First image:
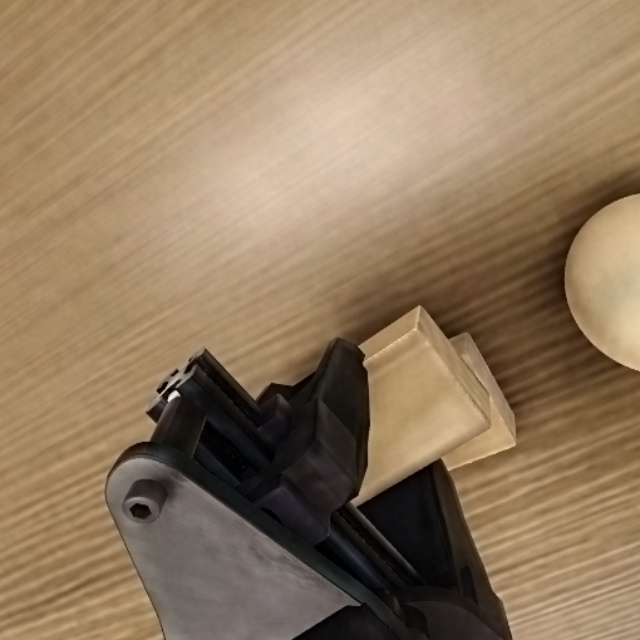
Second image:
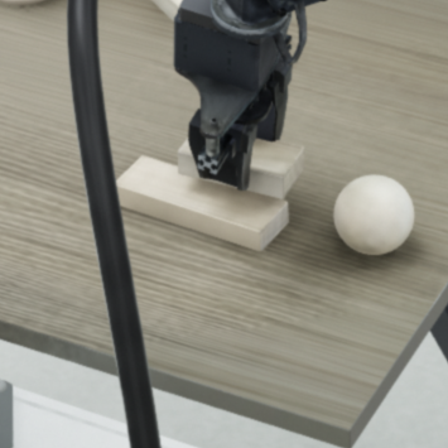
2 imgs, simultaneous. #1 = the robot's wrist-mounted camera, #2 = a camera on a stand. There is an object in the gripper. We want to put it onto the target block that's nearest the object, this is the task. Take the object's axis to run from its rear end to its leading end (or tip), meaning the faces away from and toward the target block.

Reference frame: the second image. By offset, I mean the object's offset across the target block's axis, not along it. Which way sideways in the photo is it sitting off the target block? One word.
right
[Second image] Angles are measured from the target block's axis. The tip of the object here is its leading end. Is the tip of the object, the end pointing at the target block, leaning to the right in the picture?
No
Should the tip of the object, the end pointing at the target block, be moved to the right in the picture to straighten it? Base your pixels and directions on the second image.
Yes
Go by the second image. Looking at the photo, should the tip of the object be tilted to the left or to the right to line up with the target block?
To the right.
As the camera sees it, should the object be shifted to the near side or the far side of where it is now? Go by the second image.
the near side
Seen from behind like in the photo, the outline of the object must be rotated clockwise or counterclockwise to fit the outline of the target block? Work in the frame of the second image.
clockwise
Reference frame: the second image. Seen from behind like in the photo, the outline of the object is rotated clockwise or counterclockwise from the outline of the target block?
counterclockwise
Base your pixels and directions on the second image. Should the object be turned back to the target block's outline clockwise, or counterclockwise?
clockwise
